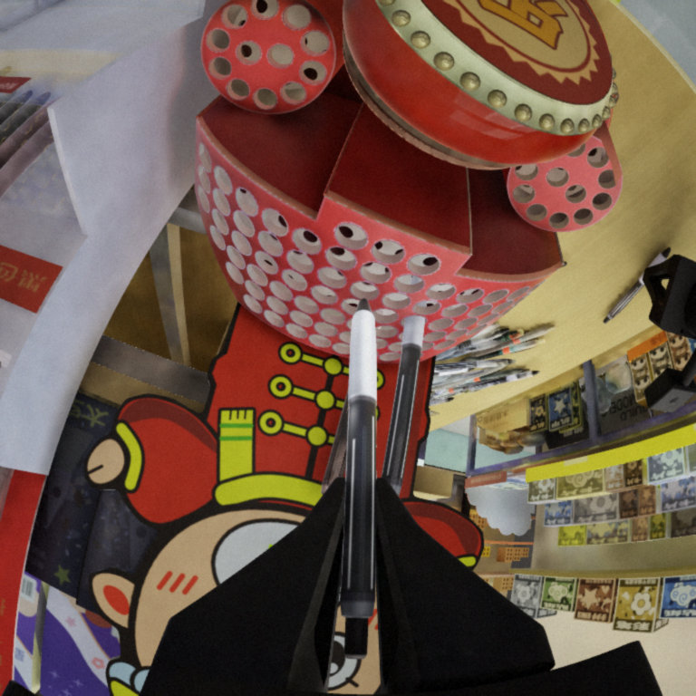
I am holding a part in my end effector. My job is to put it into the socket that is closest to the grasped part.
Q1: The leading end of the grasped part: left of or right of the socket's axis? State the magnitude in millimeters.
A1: Right, 0.6 mm
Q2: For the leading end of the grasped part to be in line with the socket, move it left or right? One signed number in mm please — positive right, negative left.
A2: -0.6
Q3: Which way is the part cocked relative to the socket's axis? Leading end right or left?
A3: Left
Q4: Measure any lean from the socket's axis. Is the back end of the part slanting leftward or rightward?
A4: It slants rightward.
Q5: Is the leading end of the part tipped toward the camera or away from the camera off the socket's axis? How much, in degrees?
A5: Away, 14°
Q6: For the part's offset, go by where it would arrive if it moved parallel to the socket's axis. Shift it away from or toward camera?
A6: Toward
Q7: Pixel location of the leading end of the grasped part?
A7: (363, 300)
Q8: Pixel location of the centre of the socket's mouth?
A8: (364, 291)
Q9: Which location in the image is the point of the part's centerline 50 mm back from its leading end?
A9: (362, 386)
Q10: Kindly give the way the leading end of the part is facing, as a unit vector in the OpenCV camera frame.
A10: [0.04, -0.74, 0.67]
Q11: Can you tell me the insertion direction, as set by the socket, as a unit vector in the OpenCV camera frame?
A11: [0.18, -0.86, 0.47]
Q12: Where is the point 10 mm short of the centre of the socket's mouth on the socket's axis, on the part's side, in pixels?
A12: (360, 308)
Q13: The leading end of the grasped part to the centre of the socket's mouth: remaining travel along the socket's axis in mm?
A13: 3.1 mm
